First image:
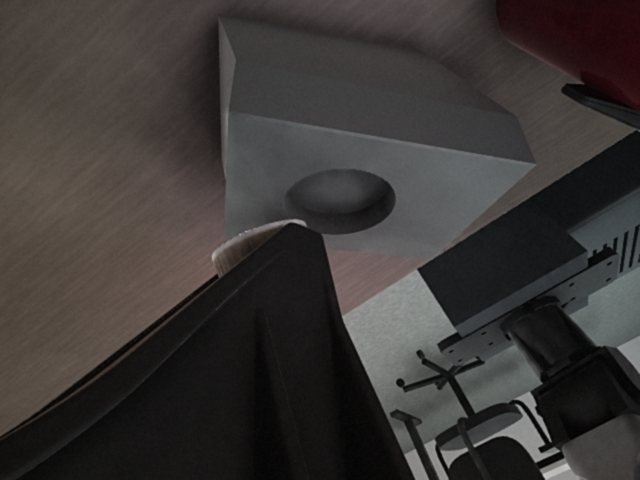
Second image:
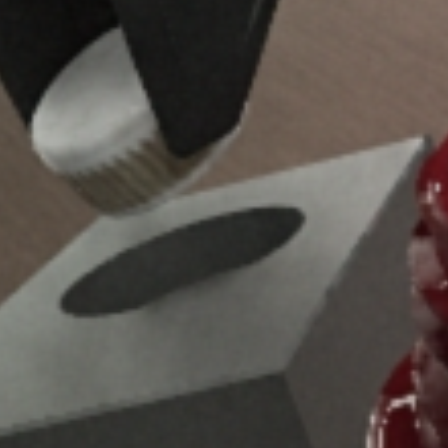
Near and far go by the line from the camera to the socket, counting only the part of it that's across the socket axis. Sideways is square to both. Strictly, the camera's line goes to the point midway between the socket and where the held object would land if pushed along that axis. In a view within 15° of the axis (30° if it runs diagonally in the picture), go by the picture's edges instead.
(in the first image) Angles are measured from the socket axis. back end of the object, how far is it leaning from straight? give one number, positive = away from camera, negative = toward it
+17°
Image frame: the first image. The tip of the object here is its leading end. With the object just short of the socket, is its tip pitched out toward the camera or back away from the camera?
Out toward the camera
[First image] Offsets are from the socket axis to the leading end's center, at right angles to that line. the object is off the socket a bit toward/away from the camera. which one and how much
away, 2.6 mm
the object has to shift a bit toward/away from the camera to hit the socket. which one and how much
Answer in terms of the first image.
toward, 2.6 mm
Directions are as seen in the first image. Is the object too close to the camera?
No.
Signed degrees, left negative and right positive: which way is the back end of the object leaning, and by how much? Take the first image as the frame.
+22°
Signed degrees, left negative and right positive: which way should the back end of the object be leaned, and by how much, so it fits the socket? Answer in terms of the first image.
-22°
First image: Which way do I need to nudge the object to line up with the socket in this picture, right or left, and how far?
Right, 25.0 mm
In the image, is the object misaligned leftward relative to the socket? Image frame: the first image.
Yes
